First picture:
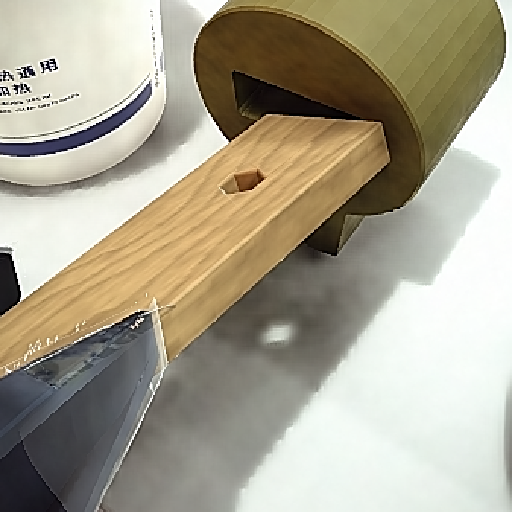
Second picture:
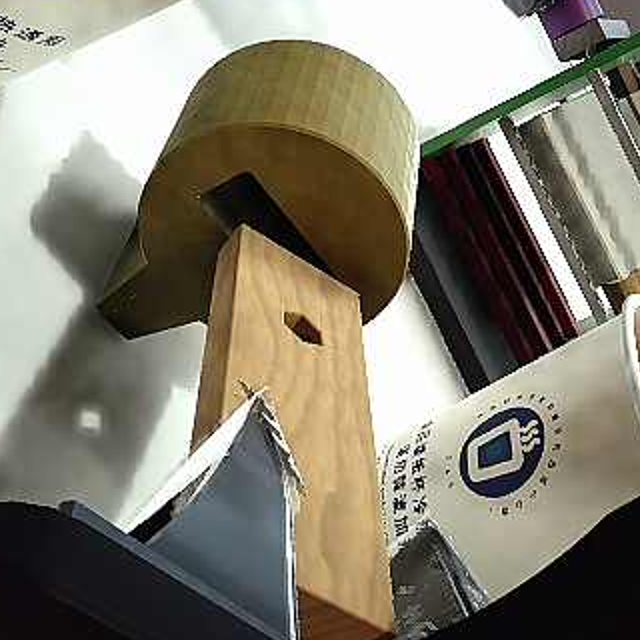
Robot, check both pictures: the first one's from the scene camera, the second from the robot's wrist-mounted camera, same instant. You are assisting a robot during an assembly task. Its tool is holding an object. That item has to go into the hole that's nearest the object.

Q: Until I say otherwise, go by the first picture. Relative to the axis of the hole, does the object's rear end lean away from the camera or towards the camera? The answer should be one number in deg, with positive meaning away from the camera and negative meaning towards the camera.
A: -10

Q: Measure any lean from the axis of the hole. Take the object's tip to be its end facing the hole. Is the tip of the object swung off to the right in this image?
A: Yes.

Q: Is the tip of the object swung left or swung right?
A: It's swung right.

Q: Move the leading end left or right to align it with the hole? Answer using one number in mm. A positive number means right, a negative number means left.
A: -6

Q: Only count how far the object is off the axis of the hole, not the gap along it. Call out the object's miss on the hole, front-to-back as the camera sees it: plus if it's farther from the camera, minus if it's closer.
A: -3 mm

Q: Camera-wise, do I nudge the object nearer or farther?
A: farther

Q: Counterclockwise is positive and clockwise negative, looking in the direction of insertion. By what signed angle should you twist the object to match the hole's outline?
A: -20°

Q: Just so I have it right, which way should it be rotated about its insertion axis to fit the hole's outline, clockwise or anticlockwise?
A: Clockwise

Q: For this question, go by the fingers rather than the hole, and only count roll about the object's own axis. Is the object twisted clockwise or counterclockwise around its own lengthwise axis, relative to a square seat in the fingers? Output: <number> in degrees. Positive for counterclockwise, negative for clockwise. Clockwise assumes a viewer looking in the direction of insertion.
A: 7
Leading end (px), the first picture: (327, 136)
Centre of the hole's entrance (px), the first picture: (301, 118)
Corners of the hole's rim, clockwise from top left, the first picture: (231, 69), (373, 122), (374, 168), (238, 113)
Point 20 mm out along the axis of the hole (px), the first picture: (242, 190)
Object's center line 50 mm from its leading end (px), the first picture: (145, 286)
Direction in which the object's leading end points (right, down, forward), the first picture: [0.63, -0.45, 0.63]
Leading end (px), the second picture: (289, 274)
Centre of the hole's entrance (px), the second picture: (272, 244)
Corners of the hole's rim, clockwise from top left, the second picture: (195, 198), (248, 169), (345, 288), (293, 312)
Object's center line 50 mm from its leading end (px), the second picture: (287, 445)
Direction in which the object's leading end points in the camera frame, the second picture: [-0.06, -0.41, 0.91]
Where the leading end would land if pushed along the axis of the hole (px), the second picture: (290, 269)
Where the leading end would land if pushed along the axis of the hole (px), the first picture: (331, 130)
